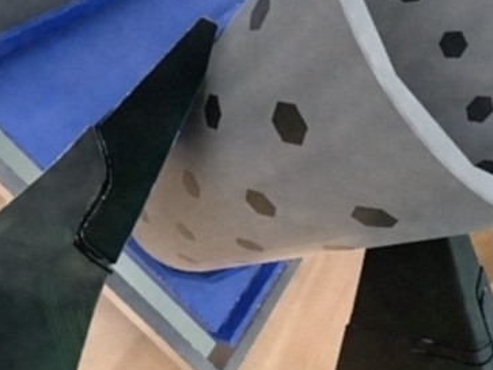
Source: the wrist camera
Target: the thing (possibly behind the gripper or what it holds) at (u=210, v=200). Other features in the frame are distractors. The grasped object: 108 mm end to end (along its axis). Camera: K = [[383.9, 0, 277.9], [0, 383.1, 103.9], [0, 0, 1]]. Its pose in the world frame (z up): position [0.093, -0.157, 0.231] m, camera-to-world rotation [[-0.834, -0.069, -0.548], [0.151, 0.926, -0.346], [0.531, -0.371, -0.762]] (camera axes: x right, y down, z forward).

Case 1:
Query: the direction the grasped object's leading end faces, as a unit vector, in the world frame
[0.01, 0.01, -1.00]
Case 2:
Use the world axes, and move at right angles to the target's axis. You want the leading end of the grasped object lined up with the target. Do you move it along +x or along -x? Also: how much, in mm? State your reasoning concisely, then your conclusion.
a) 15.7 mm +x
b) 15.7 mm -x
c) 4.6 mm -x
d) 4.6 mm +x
Move down in the image ≈ 7.0 mm, along [-0.36, 0.93, 0.00]
Move farther from the camera ≈ 14.2 mm, along [-0.93, -0.36, 0.00]
x: 7.0 × -0.36 + 14.2 × -0.93 = -15.7 mm
Answer: b
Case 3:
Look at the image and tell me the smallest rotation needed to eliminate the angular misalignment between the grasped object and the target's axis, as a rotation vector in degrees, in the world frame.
[-1, 1, 0]
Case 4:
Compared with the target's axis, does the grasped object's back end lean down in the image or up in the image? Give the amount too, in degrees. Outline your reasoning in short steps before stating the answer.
Leading end at (201, 184)
50 mm back along its center line: (274, 142)
If it were straight, that would be at (273, 144)
The difference has a component of 1.7 px up in the image
At about 3.78 px/mm, that's 1.7 / 3.78 = 0.4 mm
Its back end leans asin(0.4 / 50) = 0° that way
Answer: 0°
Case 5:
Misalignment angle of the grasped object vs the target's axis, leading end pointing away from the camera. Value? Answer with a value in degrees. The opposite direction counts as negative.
-1
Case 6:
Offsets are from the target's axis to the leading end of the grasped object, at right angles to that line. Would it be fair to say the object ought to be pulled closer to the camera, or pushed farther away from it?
pushed
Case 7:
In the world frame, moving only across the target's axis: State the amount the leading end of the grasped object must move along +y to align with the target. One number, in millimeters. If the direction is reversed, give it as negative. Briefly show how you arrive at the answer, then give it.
Move down in the image ≈ 7.0 mm, along [-0.36, 0.93, 0.00]
Move farther from the camera ≈ 14.2 mm, along [-0.93, -0.36, 0.00]
y: 7.0 × 0.93 + 14.2 × -0.36 = 1.4 mm
Answer: 1.4
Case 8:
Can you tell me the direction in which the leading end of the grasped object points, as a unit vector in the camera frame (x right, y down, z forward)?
[-0.54, 0.38, 0.75]
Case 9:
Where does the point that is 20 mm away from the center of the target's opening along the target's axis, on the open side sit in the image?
(229, 191)
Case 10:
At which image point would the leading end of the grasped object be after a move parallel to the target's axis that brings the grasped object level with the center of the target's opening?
(175, 199)
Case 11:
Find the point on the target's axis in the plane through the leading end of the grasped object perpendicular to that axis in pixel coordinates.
(240, 186)
